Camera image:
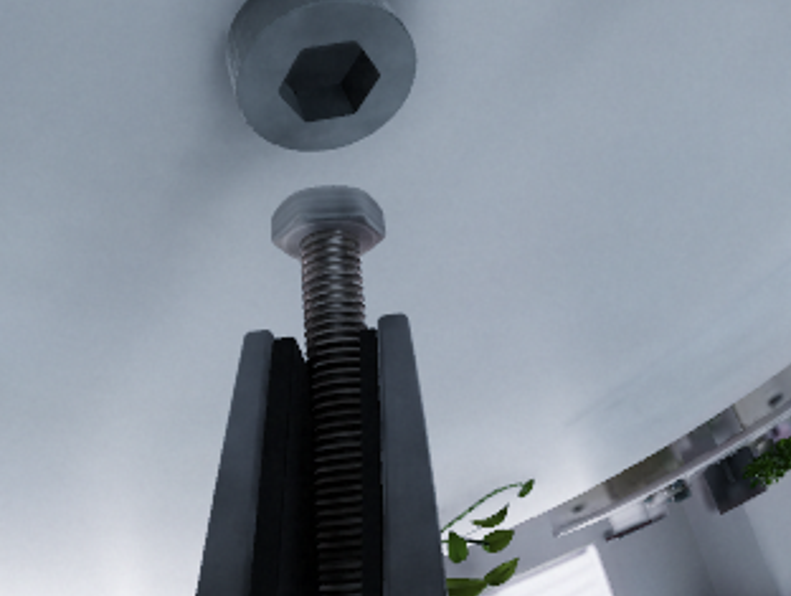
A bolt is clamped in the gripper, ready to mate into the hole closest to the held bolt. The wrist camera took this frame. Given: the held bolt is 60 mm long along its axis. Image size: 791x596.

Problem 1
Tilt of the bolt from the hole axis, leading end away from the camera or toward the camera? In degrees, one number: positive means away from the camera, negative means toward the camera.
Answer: -9
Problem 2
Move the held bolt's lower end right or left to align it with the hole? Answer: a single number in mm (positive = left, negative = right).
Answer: -8.7
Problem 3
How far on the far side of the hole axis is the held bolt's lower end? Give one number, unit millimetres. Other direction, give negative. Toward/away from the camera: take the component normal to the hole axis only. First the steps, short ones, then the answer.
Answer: Leading end at (327, 210), hole at (329, 83)
Gap along the axis ≈ 22.4 mm
Pushed straight in, it lands at (296, 125)
Its miss has a component of 27.2 px away from the camera
Scale that way ≈ 4.08 px/mm
Offset = 27.2 / 4.08 = 6.7 mm
So: 6.7
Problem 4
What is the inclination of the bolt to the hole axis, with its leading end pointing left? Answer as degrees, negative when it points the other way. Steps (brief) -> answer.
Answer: Leading end at (327, 210)
50 mm back along its center line: (348, 528)
If it were straight, that would be at (427, 509)
The difference has a component of 88.6 px left
At about 7.54 px/mm, that's 88.6 / 7.54 = 11.8 mm
Its back end leans asin(11.8 / 50) = 14° that way, so its leading end points right
So: -14
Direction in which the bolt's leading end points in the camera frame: [-0.05, -0.92, 0.39]
